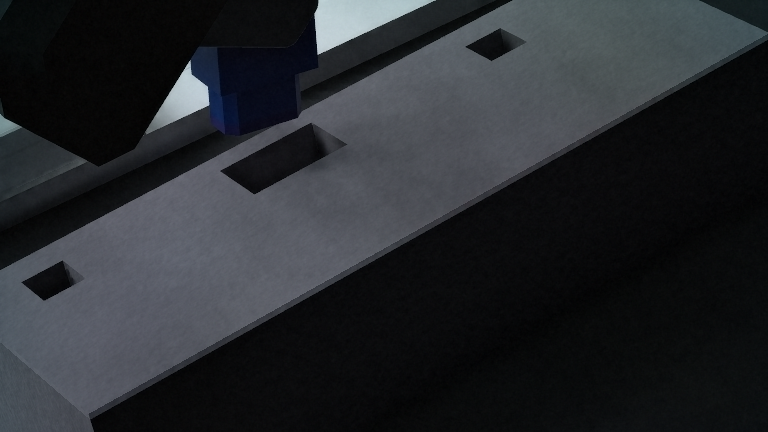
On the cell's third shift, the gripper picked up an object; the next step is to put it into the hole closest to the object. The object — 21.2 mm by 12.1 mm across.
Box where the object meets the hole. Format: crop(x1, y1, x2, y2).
crop(100, 0, 390, 290)
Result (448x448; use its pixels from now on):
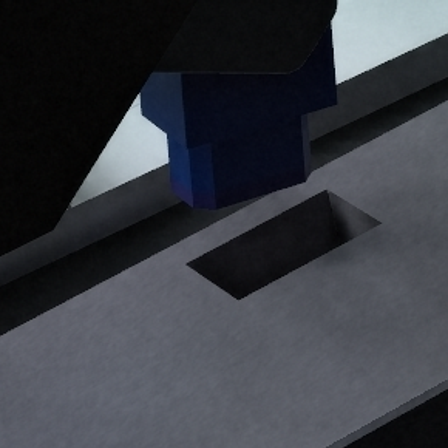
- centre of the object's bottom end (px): (245, 184)
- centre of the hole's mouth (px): (283, 243)
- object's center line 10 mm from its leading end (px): (239, 111)
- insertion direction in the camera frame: [0.19, 0.82, 0.54]
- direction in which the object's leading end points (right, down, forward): [0.05, 0.88, 0.47]
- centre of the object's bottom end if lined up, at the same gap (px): (269, 187)
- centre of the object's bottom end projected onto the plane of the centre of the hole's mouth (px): (259, 240)
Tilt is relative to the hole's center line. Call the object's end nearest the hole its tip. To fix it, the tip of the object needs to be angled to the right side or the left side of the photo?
It needs to be angled to the right side.
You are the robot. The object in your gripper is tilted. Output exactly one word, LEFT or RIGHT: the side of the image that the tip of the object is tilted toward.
LEFT
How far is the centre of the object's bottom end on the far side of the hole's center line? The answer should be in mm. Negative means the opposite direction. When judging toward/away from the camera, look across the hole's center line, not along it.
2.2
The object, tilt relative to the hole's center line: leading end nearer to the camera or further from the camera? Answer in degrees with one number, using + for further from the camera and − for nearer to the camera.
-4
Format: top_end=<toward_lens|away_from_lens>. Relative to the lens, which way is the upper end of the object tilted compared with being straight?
top_end=away_from_lens
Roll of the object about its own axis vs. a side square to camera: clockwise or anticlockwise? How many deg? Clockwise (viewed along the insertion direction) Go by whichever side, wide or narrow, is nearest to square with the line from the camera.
anticlockwise, 27 deg
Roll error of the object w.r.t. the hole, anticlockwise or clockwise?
clockwise
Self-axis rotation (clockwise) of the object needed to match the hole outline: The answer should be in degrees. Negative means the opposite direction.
-3
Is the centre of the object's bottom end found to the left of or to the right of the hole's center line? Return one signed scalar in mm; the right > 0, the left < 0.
-2.8
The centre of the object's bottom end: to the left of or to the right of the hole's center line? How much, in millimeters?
left, 2.8 mm
